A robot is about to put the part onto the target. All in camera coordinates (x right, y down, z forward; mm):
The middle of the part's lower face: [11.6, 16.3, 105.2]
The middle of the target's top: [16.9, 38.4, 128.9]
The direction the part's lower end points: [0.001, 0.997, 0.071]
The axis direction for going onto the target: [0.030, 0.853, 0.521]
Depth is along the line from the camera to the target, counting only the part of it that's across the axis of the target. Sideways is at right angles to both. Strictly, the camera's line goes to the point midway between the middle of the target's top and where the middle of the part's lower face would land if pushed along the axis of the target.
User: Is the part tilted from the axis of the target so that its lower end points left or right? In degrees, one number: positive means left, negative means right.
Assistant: -2
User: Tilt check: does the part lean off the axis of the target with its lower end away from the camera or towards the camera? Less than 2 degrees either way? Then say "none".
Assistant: towards
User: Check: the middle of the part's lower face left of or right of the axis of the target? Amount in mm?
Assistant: left, 3.1 mm
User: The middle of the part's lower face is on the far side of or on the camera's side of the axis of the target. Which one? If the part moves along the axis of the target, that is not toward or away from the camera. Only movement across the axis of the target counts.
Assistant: camera's side
